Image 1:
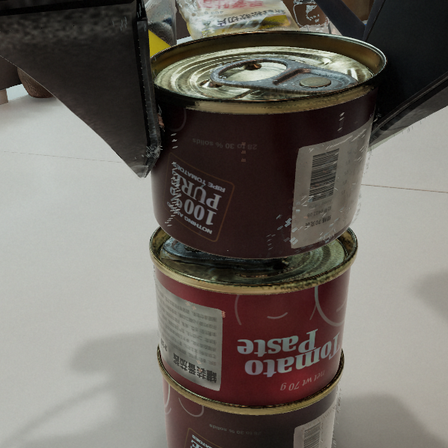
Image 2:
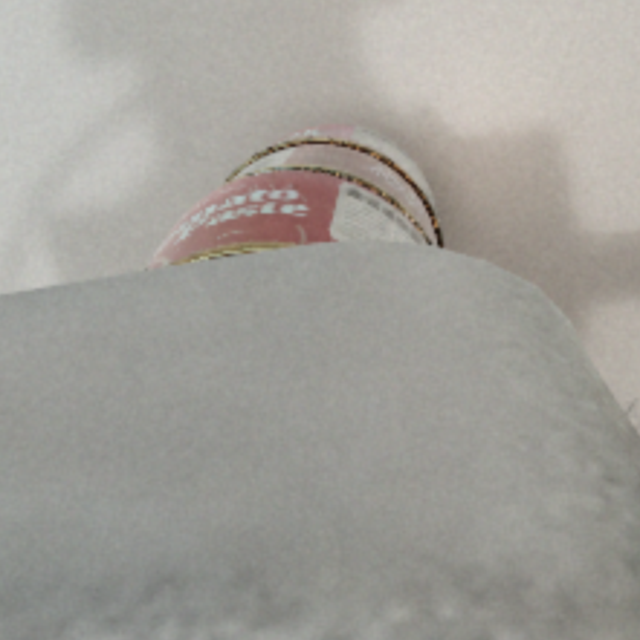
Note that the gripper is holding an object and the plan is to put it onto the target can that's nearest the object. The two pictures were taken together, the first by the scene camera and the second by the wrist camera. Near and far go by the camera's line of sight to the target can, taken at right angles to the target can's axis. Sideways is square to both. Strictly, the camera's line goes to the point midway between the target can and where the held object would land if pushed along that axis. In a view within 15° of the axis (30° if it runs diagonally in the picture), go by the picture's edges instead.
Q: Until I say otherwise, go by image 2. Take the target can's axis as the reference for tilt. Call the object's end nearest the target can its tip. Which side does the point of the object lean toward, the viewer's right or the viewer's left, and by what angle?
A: The viewer's left, 4°

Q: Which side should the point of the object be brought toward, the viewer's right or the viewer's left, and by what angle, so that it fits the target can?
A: The viewer's right, 4°

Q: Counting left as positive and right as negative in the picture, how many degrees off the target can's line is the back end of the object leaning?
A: -4°

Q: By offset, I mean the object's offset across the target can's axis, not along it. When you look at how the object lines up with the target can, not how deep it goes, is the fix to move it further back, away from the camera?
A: Yes

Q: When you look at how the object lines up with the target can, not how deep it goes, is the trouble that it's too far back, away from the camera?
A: No

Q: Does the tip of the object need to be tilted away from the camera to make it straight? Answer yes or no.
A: yes

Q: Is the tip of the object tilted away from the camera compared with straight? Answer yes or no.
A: no
